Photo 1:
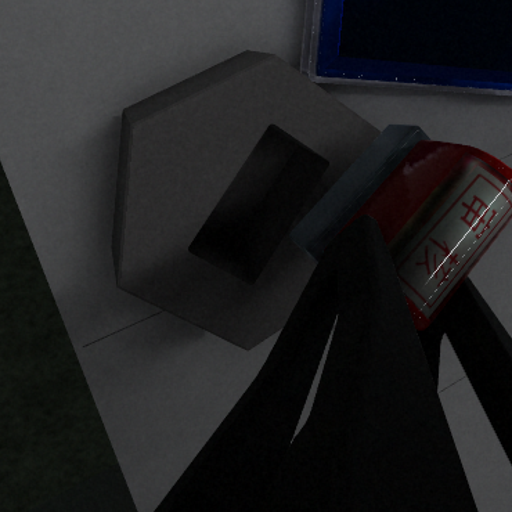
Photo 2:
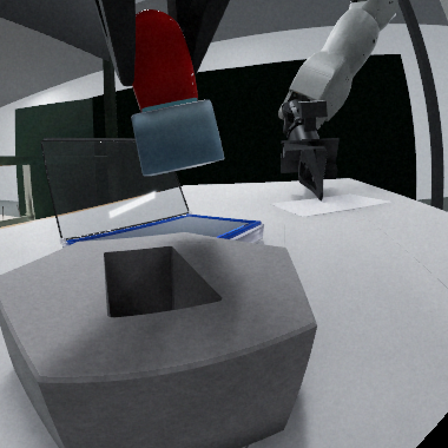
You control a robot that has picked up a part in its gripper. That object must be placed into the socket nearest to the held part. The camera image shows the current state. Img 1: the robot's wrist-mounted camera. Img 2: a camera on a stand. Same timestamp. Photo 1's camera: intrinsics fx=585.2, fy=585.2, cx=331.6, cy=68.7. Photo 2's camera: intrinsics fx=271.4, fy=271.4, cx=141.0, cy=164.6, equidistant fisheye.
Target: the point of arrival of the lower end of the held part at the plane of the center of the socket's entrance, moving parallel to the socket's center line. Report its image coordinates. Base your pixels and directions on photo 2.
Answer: (183,248)

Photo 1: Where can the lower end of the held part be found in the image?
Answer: (366,204)

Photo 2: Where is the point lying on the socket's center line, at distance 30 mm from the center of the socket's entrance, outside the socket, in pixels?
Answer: (143,170)

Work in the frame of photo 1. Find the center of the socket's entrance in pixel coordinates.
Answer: (261,204)

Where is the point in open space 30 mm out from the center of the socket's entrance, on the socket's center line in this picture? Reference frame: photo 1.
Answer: (292,234)

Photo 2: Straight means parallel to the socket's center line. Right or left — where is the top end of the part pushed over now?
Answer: It is pushed over to the left.

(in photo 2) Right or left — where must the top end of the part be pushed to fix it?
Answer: It must be pushed to the right.

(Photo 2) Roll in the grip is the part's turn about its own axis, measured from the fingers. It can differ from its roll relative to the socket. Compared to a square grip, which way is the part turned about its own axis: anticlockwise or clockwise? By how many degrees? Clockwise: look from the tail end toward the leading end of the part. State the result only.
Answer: clockwise, 13°

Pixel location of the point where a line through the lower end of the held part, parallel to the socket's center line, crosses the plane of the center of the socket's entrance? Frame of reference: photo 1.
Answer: (328,180)

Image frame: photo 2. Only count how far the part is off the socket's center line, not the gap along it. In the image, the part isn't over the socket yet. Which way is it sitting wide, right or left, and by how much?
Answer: Right, 11.4 mm

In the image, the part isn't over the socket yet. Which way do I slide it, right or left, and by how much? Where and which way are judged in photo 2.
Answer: Left, 11.4 mm

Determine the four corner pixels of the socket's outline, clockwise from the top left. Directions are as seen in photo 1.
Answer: (271,122), (330,162), (252,286), (186,250)

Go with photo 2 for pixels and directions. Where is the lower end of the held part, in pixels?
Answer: (179,169)

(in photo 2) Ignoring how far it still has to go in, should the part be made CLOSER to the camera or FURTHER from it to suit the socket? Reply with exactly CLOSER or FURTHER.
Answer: CLOSER

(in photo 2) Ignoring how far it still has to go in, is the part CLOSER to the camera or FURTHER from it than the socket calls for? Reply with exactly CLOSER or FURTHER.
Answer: FURTHER

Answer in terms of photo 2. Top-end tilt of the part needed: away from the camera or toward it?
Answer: The top end needs tilting 2° toward the camera.

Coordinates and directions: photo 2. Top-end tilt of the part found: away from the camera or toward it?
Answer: The top end is tilted 2° away from the camera.

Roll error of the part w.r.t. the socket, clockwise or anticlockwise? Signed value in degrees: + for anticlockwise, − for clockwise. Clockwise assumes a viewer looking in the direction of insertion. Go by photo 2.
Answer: -13

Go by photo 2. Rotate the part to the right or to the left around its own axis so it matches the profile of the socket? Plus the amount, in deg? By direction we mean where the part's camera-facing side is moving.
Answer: right, 13°

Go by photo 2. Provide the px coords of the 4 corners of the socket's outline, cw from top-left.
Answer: (103,252), (171,245), (224,300), (107,318)

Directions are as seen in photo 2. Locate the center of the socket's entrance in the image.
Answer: (149,272)
